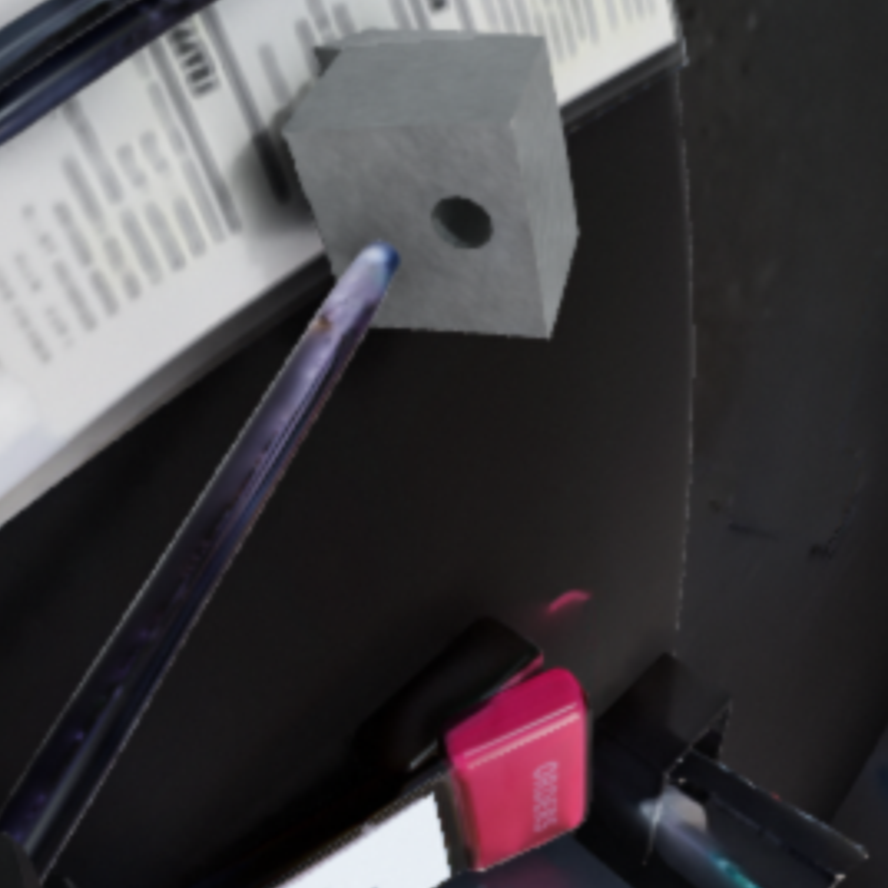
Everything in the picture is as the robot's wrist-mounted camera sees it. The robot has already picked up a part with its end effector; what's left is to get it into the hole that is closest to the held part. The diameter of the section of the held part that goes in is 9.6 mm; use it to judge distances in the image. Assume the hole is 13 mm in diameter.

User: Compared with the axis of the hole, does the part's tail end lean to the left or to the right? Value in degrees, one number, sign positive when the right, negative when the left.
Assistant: -3
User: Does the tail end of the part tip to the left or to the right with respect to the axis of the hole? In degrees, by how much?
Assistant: left, 3 degrees
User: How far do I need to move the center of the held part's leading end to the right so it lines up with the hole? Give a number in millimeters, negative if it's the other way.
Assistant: 12
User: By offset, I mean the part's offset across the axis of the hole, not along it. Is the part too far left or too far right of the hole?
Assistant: left
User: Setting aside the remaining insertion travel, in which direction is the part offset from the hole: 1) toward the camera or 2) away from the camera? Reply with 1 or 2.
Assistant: 2
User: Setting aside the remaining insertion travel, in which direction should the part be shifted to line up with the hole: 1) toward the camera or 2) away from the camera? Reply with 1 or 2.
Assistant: 1
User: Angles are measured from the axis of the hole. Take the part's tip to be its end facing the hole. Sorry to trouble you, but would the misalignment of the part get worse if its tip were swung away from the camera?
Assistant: No
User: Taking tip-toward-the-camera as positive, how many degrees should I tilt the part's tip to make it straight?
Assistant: -2 degrees
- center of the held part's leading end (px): [383, 254]
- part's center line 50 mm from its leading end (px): [283, 418]
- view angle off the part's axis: 42 degrees
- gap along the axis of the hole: 7 mm
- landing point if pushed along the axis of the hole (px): [392, 236]
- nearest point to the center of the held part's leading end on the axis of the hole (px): [453, 241]
